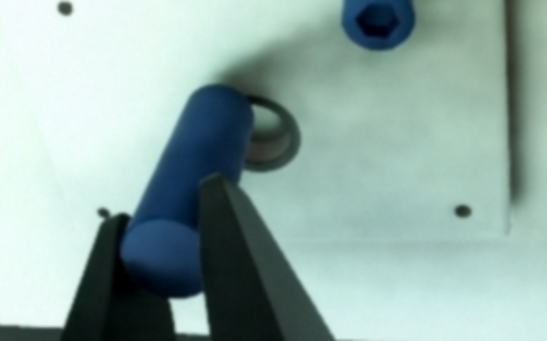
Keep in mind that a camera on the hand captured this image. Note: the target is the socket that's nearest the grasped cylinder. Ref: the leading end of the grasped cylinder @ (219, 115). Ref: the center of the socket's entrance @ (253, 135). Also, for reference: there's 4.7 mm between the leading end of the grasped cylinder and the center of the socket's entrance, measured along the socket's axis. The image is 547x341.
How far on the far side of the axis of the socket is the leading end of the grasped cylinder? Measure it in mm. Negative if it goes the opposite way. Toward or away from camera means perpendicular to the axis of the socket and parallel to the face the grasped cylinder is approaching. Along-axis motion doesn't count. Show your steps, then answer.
Leading end at (219, 115), socket at (253, 135)
Gap along the axis ≈ 4.7 mm
Pushed straight in, it lands at (223, 103)
Its miss has a component of 22.1 px towards the camera
Scale that way ≈ 3.42 px/mm
Offset = 22.1 / 3.42 = 6.5 mm
Final answer: -6.5
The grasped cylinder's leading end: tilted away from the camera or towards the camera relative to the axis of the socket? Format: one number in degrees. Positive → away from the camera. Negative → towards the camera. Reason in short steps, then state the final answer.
If it were straight, the grasped cylinder would be seen about 38° from end-on
It's seen about 30° from end-on
Its tail end leans 38 - 30 = 8° towards the camera, so its leading end points away from the camera
Final answer: 8
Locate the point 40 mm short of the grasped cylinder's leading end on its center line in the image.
(180, 224)
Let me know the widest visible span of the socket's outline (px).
73 px
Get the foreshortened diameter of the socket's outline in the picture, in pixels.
58 px
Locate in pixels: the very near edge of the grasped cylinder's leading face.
(227, 84)
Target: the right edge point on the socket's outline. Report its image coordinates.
(289, 145)
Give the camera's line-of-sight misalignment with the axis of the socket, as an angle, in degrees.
38°
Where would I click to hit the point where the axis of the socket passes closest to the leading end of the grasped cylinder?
(250, 147)
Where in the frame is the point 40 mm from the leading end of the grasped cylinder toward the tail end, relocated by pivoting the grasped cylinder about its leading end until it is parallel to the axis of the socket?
(176, 249)
